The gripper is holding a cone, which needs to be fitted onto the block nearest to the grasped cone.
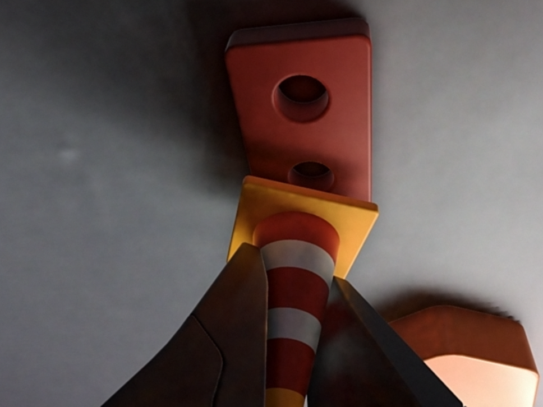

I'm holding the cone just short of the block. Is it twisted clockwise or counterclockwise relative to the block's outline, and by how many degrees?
Clockwise, 20 degrees.

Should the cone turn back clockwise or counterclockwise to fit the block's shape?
counterclockwise

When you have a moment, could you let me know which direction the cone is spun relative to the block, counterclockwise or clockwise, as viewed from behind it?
Clockwise

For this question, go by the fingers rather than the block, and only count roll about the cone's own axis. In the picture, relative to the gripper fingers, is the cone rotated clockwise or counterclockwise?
It's rotated counterclockwise.

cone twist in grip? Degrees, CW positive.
-13°

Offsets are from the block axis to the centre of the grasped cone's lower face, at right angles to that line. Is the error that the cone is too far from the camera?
Yes

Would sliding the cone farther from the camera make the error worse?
Yes

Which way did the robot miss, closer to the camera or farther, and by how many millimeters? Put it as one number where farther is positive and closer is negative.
+21.2 mm
